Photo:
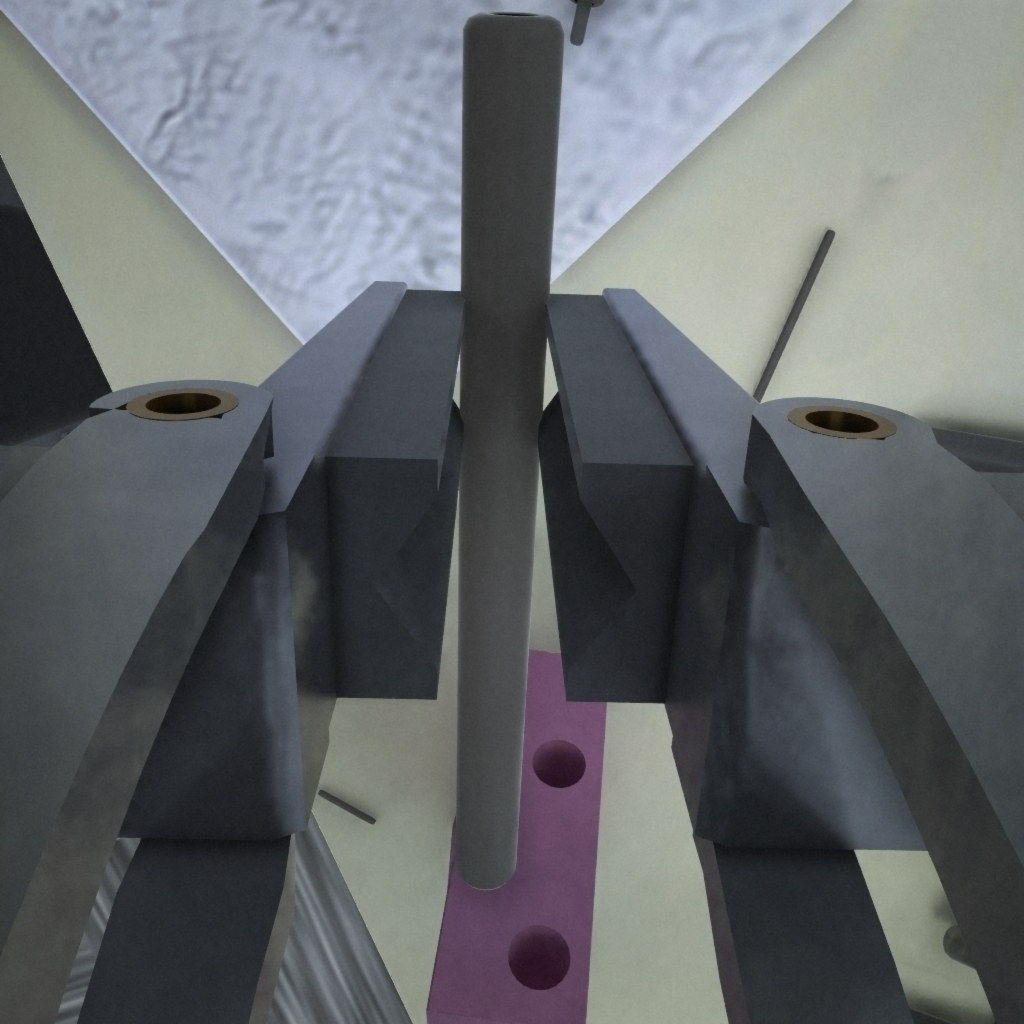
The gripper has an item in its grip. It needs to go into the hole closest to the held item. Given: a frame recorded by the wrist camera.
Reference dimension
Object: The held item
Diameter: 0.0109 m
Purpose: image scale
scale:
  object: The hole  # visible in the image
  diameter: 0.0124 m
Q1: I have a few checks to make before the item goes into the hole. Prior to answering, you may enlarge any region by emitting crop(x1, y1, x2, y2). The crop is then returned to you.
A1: crop(300, 654, 670, 1024)
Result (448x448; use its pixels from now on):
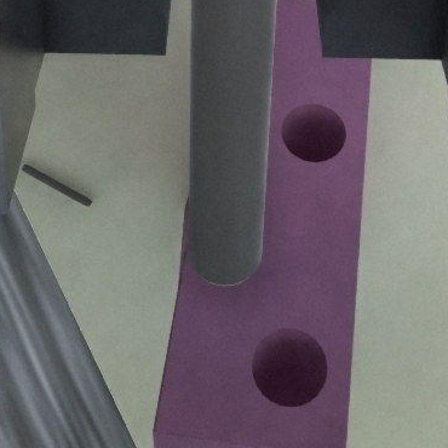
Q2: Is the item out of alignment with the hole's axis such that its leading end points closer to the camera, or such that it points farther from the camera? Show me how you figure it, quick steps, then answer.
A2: If it were straight, the item would be seen about 24° from end-on
It's seen about 38° from end-on
Its rear end leans 38 - 24 = 14° farther from the camera, so its leading end points closer to the camera
So: Closer
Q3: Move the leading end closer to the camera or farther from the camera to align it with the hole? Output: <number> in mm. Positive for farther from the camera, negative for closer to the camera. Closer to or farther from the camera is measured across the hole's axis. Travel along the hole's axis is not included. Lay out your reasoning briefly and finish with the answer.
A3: Leading end at (225, 259), hole at (289, 366)
Gap along the axis ≈ 28.3 mm
Pushed straight in, it lands at (222, 332)
Its miss has a component of 26.4 px farther from the camera
Scale that way ≈ 6.19 px/mm
Offset = 26.4 / 6.19 = 4.3 mm
So: -4.3
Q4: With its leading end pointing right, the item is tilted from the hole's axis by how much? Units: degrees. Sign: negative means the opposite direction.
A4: 1
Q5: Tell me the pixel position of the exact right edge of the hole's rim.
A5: (327, 371)
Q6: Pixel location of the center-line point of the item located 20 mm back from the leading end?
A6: (228, 166)
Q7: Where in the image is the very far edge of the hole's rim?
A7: (292, 328)
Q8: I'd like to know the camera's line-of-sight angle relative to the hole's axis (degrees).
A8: 20
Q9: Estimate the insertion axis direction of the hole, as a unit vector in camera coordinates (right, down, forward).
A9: [-0.04, 0.70, 0.71]
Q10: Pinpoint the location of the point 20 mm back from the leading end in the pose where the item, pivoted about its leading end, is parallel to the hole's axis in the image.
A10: (227, 197)
